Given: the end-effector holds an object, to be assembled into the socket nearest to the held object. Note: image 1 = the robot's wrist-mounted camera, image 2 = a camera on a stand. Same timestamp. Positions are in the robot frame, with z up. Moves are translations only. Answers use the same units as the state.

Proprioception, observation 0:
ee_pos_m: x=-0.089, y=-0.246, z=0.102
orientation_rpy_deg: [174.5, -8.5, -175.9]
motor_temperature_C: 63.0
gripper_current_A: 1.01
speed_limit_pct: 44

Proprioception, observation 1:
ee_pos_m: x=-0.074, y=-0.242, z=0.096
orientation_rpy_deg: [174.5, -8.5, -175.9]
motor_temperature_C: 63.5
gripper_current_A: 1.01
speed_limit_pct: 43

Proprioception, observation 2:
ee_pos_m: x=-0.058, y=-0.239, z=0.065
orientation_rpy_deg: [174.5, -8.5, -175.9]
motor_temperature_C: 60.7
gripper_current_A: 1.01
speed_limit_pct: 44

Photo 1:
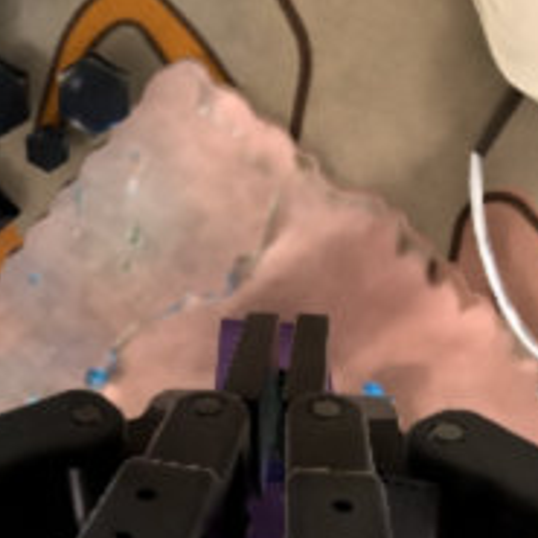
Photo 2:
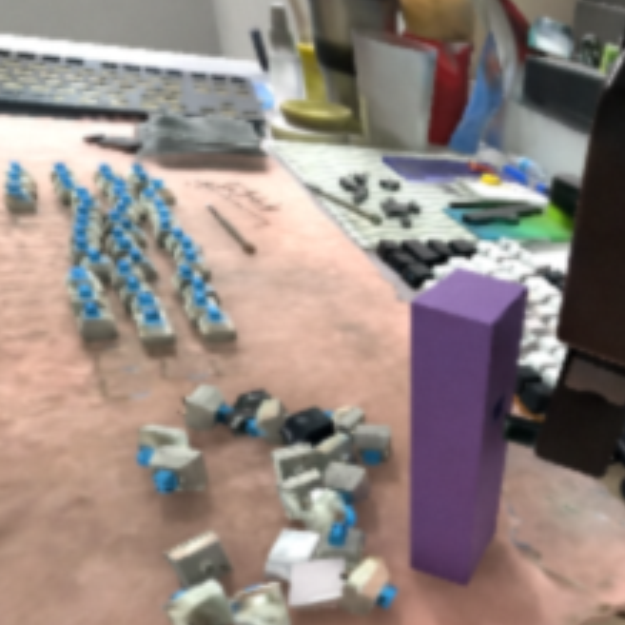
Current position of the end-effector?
x=-0.058, y=-0.239, z=0.065
